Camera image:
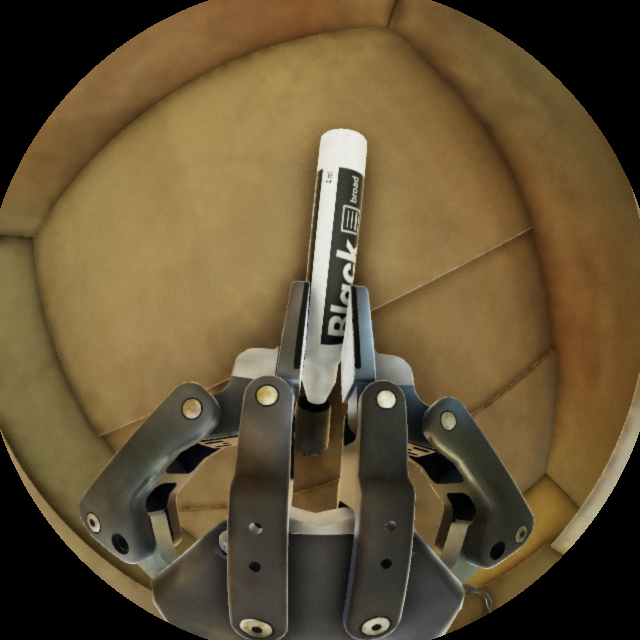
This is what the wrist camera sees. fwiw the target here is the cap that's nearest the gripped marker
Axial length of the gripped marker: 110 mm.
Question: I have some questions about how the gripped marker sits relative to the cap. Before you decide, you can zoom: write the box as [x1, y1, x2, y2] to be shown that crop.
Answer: [240, 320, 390, 470]
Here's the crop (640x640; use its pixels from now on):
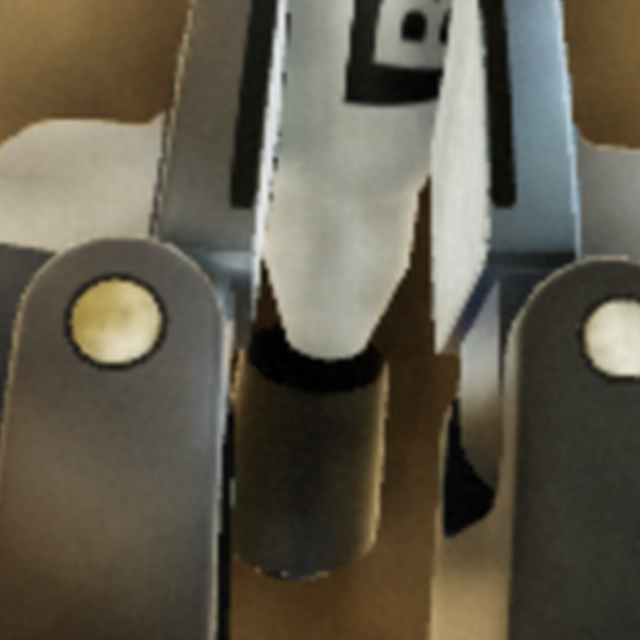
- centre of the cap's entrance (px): (314, 358)
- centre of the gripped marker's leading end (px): (326, 337)
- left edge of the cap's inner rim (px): (244, 348)
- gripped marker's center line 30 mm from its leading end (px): (357, 59)
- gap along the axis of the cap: 0.0027 m
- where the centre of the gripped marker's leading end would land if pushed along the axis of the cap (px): (323, 360)

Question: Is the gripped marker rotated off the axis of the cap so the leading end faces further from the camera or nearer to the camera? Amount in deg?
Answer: further, 4°

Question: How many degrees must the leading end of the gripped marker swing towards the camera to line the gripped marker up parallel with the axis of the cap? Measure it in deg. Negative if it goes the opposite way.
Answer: 4

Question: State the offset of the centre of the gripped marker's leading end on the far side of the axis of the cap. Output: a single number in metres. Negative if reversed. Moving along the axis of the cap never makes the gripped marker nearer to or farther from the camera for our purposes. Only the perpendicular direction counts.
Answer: -0.0003
